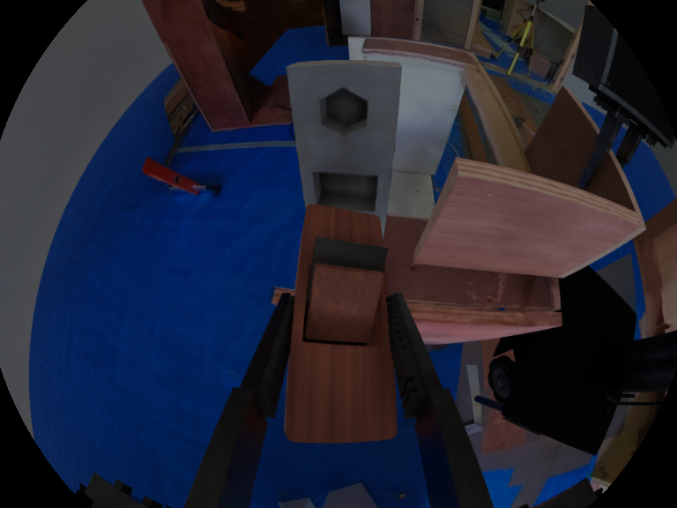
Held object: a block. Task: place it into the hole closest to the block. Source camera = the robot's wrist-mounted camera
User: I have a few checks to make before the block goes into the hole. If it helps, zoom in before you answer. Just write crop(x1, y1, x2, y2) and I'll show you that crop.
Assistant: crop(60, 88, 480, 508)
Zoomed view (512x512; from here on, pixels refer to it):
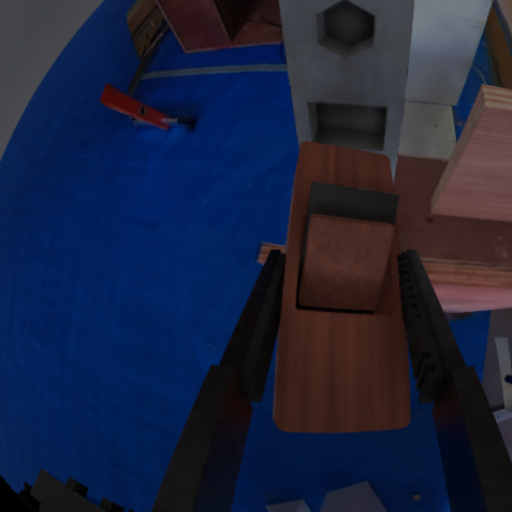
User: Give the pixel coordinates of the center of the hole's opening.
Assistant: (347, 126)
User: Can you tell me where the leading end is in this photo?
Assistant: (339, 168)
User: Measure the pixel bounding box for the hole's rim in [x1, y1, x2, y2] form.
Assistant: [307, 101, 387, 150]
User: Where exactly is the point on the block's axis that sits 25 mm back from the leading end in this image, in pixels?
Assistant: (338, 213)
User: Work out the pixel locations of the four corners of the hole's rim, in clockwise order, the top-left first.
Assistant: (307, 101), (387, 107), (383, 150), (312, 144)
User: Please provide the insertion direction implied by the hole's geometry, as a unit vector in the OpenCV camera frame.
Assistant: [0.16, -0.76, 0.63]
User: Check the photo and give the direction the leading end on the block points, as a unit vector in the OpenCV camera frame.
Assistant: [0.01, -0.82, 0.58]
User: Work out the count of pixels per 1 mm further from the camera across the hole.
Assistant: 1.5
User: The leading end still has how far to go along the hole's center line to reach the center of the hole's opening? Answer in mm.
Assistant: 29.0 mm
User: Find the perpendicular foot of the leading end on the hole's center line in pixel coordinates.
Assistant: (338, 163)
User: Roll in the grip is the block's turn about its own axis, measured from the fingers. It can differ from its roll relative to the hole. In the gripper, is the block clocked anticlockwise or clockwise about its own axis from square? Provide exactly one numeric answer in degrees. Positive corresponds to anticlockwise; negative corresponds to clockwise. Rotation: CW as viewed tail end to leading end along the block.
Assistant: -14
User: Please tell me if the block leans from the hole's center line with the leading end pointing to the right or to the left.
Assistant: left
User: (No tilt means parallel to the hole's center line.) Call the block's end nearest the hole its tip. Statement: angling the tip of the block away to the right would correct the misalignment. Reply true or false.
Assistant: true
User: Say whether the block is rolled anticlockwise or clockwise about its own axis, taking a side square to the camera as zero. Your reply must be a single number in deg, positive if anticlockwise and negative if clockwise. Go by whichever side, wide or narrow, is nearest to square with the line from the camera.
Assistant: -13
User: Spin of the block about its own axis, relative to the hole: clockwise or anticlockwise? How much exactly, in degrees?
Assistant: 15° clockwise
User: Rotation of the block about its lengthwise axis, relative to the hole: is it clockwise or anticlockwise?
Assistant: clockwise
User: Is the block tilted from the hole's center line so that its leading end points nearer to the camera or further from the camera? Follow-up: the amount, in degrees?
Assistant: 3° nearer
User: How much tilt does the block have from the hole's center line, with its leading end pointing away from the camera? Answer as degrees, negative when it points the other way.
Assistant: -3
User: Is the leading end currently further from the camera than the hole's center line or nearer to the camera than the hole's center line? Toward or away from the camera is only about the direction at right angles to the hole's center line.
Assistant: further
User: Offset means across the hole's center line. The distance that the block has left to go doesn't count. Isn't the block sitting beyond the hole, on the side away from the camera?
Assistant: Yes
